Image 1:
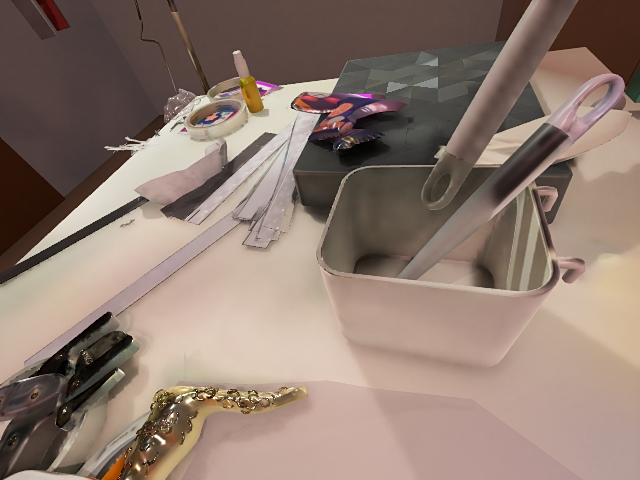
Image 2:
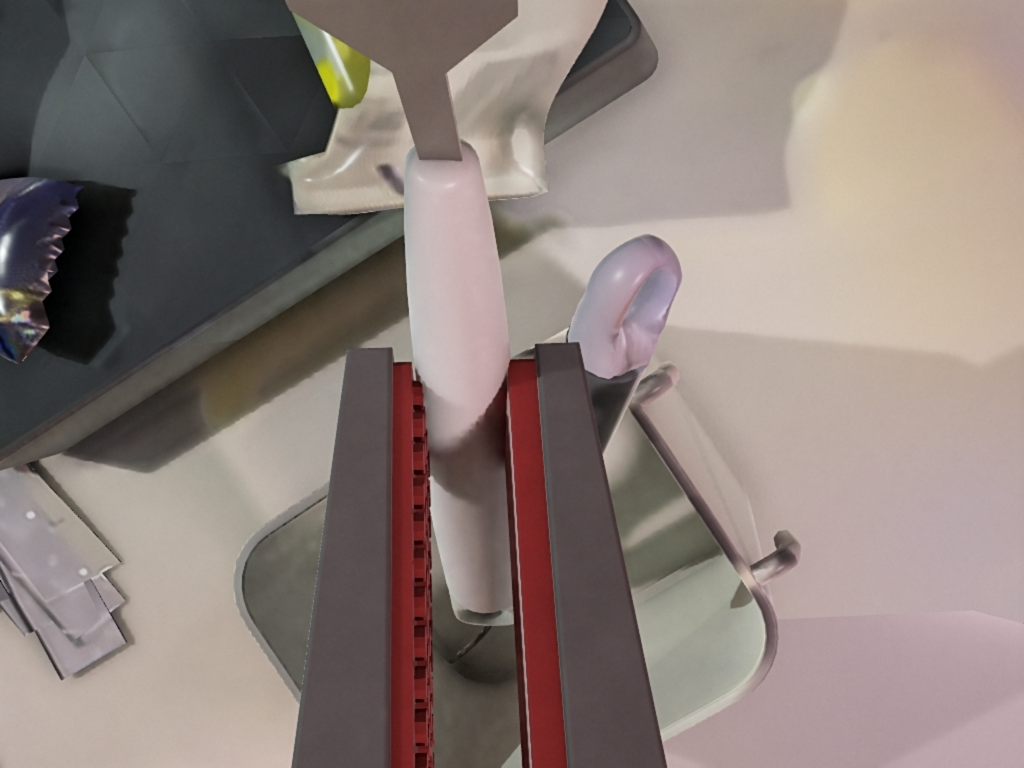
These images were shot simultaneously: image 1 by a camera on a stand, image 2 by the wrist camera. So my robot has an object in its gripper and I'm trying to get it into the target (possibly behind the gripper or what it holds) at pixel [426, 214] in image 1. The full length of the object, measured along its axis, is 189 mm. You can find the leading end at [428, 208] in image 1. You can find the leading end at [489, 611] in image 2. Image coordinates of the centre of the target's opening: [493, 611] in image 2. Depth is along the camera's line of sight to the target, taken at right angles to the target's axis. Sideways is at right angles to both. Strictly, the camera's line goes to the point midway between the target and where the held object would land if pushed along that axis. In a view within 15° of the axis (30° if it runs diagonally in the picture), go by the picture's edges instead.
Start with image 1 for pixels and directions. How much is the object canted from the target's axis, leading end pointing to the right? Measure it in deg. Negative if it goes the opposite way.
-24.5
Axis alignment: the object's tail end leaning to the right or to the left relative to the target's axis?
Right
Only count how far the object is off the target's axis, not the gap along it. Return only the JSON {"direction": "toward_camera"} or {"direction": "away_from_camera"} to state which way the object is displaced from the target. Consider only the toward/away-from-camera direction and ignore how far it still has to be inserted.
{"direction": "away_from_camera"}
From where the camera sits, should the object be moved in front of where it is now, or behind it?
in front
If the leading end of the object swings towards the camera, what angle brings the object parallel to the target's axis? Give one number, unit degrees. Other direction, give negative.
-26.8
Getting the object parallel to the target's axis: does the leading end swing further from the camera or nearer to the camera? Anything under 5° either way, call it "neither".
Further
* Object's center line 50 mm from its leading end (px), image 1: [498, 92]
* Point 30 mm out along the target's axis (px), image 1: [431, 157]
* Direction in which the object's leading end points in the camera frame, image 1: [-0.35, 0.81, 0.47]
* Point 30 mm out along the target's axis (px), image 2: [462, 674]
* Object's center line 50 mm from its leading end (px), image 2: [479, 525]
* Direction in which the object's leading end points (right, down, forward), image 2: [0.01, 0.44, 0.90]
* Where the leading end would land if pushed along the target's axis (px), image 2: [492, 606]
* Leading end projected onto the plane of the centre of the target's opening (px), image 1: [427, 213]
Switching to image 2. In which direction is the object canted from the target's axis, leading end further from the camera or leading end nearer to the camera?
Further
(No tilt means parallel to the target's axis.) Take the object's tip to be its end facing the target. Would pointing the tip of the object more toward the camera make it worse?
No
